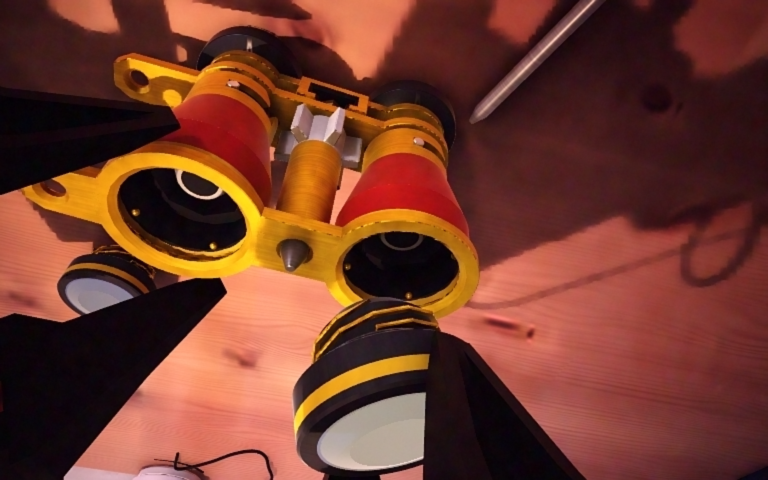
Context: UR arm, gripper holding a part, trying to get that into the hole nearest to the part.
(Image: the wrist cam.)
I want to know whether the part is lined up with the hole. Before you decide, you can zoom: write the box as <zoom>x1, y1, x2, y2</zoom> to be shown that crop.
<zoom>160, 130, 510, 480</zoom>
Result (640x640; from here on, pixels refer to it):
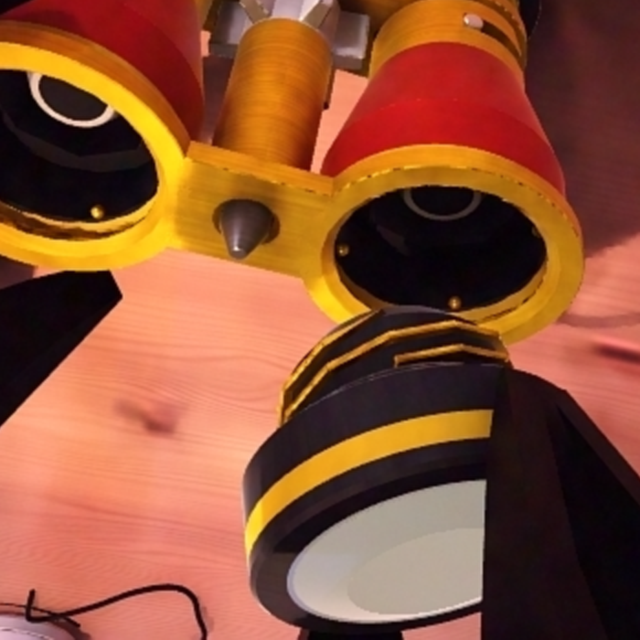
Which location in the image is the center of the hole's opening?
(439, 270)
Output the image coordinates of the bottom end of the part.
(388, 357)
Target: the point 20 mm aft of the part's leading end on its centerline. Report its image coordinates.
(413, 463)
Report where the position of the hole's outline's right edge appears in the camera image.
(556, 278)
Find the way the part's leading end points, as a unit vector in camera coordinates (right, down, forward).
[-0.21, -0.69, 0.69]
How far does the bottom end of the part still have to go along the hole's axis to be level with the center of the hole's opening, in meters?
0.0235 m
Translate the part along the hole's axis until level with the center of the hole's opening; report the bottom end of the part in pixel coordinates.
(397, 252)
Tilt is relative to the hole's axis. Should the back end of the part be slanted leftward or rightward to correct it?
It should be slanted leftward.
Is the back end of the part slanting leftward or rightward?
It slants rightward.
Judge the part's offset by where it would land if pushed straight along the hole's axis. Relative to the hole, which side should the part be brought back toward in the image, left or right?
Right
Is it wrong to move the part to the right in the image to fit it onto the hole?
No
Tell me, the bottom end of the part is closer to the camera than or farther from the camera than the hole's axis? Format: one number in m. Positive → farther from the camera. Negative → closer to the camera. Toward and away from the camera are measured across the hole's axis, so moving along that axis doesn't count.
-0.0044
